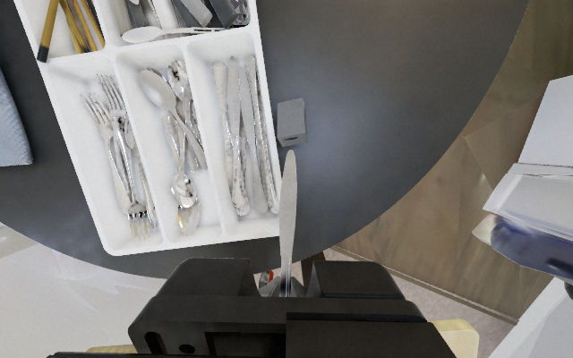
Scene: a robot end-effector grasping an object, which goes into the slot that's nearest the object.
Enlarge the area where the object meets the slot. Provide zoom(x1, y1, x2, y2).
zoom(230, 130, 330, 230)
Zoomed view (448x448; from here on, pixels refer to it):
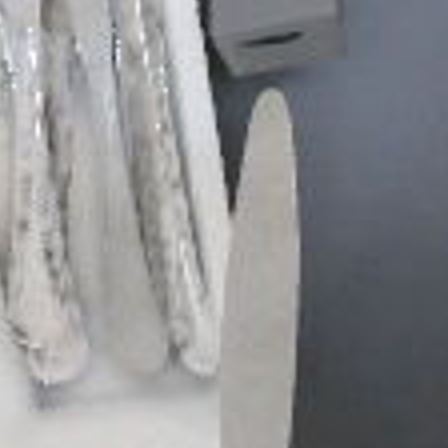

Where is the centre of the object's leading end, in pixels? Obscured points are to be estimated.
(270, 89)

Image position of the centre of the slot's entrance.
(268, 41)

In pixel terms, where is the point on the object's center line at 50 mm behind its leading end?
(264, 273)

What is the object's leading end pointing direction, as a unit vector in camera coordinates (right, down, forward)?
[0.04, -0.93, 0.37]

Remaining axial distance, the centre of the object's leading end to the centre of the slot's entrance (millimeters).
18.8 mm

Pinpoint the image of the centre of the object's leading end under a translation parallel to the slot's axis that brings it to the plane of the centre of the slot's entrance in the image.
(269, 28)

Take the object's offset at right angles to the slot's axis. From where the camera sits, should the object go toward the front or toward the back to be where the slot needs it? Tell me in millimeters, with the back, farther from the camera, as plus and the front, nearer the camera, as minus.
+5.6 mm

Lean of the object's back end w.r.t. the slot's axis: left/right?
left

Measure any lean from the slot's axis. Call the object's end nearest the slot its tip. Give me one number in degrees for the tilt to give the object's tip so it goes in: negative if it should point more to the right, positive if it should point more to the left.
+3°
